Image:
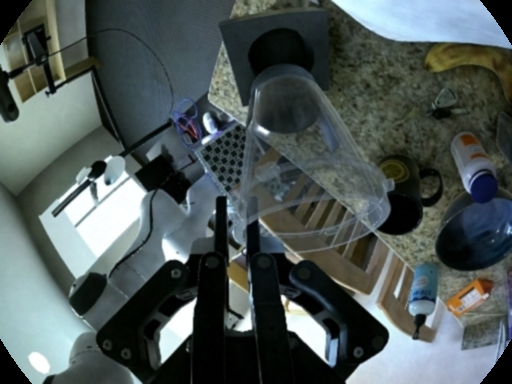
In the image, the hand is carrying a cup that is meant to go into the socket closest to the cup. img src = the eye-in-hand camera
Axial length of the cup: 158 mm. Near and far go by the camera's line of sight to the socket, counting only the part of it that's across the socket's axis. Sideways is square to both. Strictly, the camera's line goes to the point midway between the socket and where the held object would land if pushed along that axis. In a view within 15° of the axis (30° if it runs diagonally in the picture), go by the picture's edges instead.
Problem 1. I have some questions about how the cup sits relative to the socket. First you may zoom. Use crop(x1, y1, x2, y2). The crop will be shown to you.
crop(140, 0, 430, 290)
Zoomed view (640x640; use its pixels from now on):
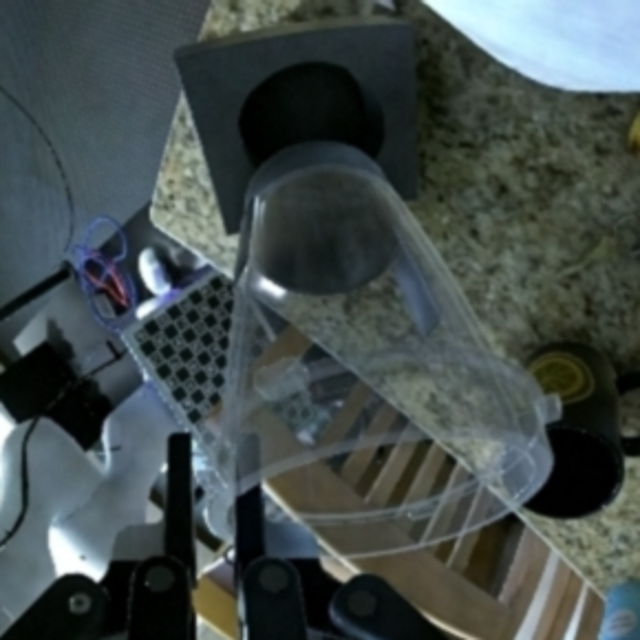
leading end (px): [317, 203]
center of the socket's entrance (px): [314, 130]
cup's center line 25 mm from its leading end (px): [325, 231]

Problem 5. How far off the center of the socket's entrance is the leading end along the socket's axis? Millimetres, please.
Can't tell exactly at this size: roughly 25 to 51 mm. A closer look would settle it.
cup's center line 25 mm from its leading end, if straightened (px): [330, 228]
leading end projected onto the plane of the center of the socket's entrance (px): [305, 179]

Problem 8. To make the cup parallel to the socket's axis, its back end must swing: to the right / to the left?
right

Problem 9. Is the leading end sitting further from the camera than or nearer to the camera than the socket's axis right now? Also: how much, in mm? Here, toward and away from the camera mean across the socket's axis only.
24 mm further

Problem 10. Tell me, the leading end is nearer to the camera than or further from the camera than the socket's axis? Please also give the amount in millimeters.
24 mm further
